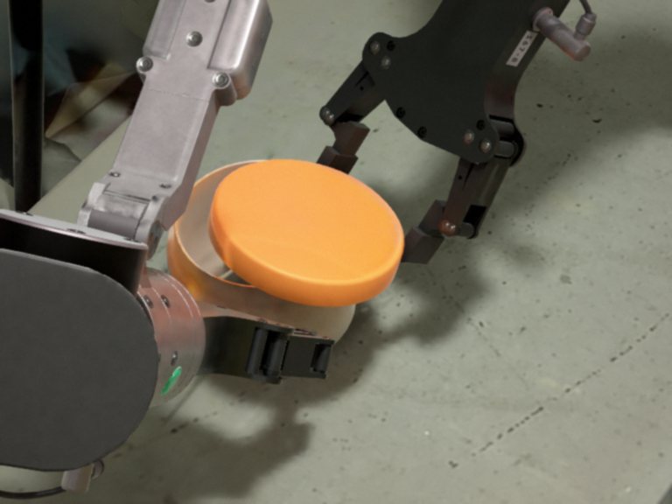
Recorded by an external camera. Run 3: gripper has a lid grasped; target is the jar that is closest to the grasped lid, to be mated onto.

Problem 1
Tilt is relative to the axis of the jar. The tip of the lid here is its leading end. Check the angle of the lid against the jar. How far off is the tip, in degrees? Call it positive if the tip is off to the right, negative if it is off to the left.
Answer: -14°
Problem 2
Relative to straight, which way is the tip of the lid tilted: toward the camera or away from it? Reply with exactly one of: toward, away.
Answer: toward
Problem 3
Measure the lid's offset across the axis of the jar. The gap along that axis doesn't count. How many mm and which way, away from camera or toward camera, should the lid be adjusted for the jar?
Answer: 24 mm away from the camera.
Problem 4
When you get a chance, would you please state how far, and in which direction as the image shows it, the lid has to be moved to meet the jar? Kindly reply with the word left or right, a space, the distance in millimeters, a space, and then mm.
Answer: left 19 mm
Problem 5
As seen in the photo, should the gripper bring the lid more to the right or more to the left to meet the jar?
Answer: It should bring it more to the left.
